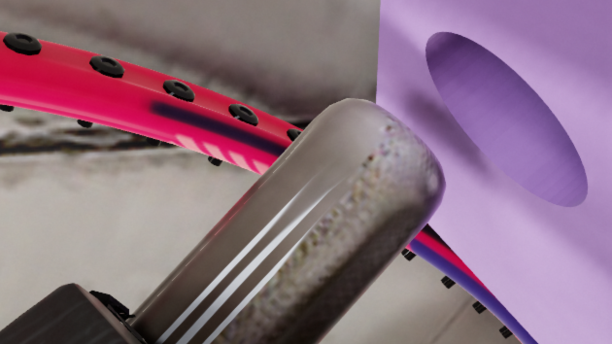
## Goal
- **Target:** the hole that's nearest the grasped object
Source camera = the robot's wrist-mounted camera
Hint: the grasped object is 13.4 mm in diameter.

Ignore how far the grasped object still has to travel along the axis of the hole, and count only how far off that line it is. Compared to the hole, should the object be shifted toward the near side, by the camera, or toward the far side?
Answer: Toward the near side, 10 mm.
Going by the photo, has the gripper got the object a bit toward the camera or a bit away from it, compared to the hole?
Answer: A bit away from the camera, 10 mm.
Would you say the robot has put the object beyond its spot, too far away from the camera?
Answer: Yes
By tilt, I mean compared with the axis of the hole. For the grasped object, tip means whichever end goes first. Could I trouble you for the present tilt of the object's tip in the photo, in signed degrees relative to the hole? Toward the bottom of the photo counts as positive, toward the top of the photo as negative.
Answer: -8°
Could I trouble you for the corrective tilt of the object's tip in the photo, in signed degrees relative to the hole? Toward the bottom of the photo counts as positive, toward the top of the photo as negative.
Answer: +8°
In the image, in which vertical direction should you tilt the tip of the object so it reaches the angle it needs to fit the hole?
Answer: Down
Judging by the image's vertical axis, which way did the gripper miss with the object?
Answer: Up
